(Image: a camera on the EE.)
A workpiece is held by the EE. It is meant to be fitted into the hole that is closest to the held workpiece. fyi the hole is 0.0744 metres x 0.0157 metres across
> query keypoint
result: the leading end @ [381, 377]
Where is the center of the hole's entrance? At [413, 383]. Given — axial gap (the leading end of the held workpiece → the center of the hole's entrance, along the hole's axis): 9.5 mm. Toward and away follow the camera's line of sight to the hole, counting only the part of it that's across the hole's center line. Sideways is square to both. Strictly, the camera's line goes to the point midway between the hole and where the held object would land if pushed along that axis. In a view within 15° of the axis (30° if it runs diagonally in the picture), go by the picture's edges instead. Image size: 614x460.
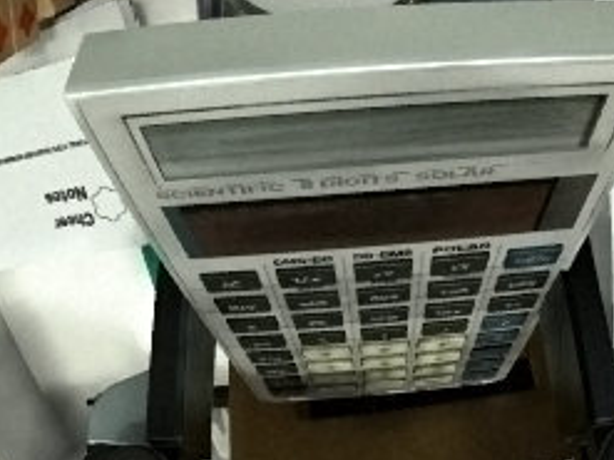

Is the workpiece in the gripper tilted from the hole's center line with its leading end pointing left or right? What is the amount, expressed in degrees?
Left, 8 degrees

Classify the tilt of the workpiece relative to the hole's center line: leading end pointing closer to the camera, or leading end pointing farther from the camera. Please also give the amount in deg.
Farther, 4 degrees

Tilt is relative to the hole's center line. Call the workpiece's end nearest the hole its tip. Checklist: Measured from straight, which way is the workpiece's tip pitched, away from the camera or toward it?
The tip is pitched 4° away from the camera.
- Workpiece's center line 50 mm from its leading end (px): [378, 315]
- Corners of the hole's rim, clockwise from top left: [293, 373], [531, 339], [540, 387], [295, 421]
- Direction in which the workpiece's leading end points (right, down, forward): [-0.03, 0.55, 0.83]
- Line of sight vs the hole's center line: 17 degrees
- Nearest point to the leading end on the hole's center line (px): [409, 374]
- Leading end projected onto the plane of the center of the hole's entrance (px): [386, 385]
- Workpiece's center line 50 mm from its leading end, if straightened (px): [343, 315]
